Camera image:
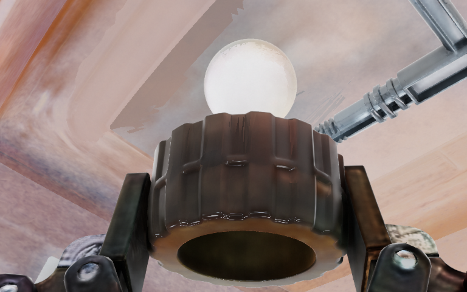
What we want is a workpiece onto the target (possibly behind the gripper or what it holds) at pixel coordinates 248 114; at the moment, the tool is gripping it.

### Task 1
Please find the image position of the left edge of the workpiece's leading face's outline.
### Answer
[154, 163]
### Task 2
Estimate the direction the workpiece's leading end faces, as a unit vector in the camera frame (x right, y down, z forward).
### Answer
[0.03, -0.83, 0.55]
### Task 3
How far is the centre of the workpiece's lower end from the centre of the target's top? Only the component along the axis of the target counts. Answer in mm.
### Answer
27.0 mm
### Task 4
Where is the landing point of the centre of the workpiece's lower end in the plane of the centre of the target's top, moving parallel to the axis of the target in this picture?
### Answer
[250, 114]
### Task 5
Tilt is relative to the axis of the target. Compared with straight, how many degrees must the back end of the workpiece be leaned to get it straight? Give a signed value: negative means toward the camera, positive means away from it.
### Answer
-13.6°
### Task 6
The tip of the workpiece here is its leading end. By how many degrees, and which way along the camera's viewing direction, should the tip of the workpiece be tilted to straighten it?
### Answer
13.6° away from the camera
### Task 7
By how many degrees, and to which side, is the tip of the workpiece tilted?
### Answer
1.7° to the left
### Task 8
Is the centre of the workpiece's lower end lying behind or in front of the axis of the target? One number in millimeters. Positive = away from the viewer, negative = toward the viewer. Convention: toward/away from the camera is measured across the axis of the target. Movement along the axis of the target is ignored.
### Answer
-0.3
